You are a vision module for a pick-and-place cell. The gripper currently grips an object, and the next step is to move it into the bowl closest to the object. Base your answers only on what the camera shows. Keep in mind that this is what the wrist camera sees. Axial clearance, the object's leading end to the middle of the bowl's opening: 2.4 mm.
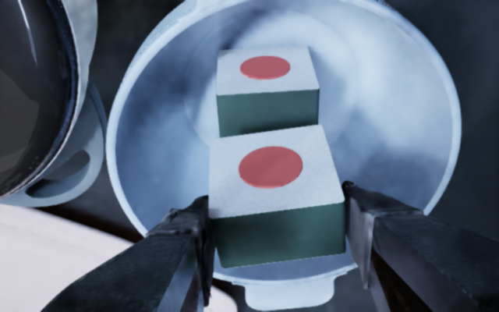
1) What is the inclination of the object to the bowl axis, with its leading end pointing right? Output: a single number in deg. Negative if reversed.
1
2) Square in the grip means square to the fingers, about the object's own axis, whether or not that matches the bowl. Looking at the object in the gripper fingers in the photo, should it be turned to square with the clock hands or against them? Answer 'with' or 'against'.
with
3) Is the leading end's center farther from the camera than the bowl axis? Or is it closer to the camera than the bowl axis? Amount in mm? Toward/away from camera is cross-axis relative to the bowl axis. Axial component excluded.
closer, 6.8 mm
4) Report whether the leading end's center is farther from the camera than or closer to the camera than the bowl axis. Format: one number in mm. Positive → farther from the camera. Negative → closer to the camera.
-6.8
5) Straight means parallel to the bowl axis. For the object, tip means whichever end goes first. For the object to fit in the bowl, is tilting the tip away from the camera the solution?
Yes
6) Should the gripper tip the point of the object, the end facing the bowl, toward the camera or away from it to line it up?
Away from it
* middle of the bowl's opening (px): (286, 166)
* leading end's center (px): (269, 156)
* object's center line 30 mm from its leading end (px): (277, 222)
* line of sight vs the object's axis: 38°
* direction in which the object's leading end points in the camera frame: [-0.05, -0.61, 0.79]
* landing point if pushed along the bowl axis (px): (268, 152)
